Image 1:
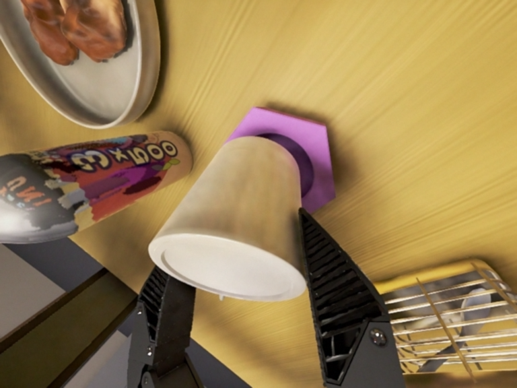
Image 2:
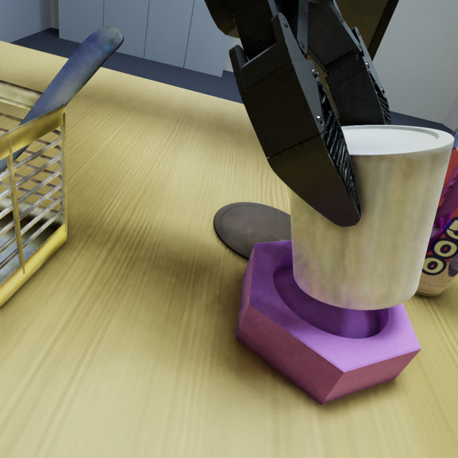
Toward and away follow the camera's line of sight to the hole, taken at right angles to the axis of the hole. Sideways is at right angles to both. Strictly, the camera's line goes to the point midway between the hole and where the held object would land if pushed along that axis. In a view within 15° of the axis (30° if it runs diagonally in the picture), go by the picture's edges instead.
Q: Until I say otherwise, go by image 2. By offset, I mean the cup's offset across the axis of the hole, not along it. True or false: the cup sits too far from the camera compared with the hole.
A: True

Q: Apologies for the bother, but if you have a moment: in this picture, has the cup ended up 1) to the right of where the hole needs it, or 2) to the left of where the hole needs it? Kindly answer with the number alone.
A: 1

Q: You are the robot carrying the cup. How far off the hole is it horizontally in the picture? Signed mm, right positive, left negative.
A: +8.1 mm

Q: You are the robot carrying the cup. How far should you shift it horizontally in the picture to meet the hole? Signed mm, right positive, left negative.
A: -8.1 mm

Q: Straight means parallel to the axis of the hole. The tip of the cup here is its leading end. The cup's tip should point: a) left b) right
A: a
